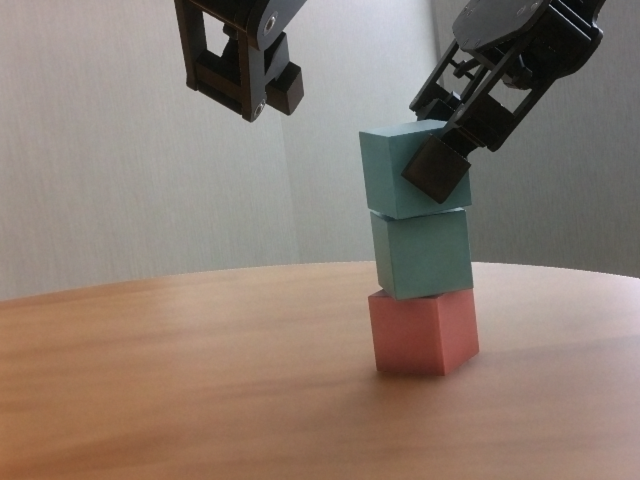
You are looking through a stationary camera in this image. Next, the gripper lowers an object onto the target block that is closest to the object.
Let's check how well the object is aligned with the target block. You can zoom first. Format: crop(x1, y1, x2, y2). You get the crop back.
crop(340, 40, 550, 250)
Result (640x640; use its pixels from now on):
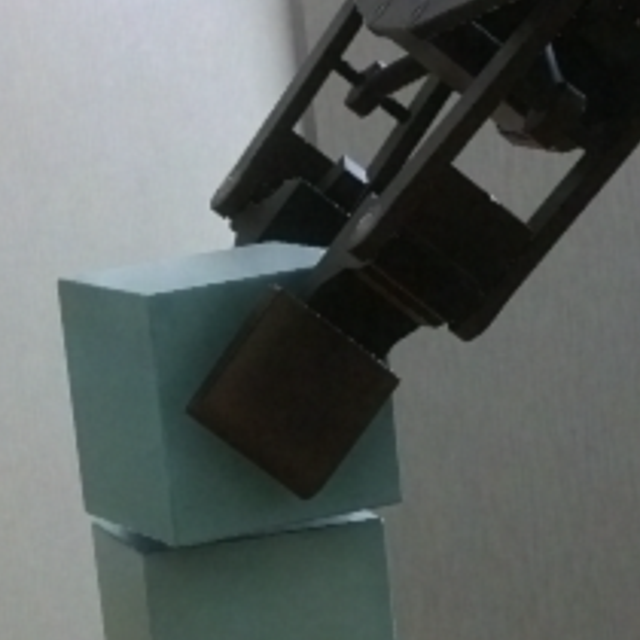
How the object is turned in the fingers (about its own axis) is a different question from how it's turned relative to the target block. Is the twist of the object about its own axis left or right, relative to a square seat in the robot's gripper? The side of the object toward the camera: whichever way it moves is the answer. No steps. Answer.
Right
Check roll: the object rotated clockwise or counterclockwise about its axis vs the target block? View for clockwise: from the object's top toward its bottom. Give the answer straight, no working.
Counterclockwise
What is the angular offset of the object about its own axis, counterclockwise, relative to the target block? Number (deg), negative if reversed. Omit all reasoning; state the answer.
9
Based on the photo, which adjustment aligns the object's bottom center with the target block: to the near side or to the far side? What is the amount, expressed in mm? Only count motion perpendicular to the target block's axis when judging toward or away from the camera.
Unclear from this view: probably between 2.0 mm to the far side and 12.0 mm to the far side. I'd look again from closer, or from another side.
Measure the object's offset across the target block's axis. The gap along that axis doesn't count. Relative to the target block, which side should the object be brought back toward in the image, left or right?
Left
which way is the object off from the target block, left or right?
right
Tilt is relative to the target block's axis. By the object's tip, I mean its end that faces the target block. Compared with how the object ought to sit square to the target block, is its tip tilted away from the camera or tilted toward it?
Away from the camera
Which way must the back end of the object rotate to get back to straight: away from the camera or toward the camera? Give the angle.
Away from the camera, 2°
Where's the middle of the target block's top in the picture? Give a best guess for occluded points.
(232, 518)
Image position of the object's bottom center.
(240, 509)
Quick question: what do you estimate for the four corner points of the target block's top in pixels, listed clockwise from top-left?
(88, 521), (315, 485), (386, 516), (142, 554)
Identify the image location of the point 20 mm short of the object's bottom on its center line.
(222, 348)
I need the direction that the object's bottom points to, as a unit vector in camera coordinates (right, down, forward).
[0.13, 0.97, 0.21]
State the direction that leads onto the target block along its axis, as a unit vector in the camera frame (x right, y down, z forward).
[0.13, 0.98, 0.18]
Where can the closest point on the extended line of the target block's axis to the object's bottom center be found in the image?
(230, 504)
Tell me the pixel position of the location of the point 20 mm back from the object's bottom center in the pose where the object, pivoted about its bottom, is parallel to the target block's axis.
(222, 348)
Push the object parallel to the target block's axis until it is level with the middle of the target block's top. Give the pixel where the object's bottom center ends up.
(242, 523)
